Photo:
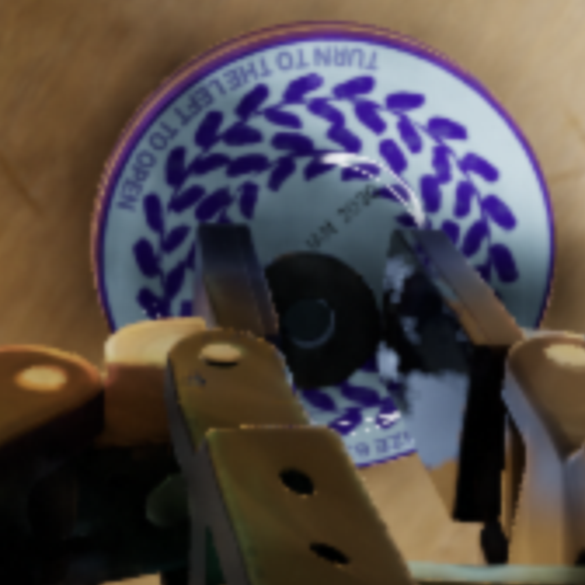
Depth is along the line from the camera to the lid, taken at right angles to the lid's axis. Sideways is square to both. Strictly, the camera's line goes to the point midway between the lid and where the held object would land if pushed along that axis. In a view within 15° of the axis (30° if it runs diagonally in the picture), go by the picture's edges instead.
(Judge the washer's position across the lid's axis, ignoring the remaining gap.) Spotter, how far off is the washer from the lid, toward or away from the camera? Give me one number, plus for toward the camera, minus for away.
-6 mm

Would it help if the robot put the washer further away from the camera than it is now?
No

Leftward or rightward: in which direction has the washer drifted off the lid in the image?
Leftward
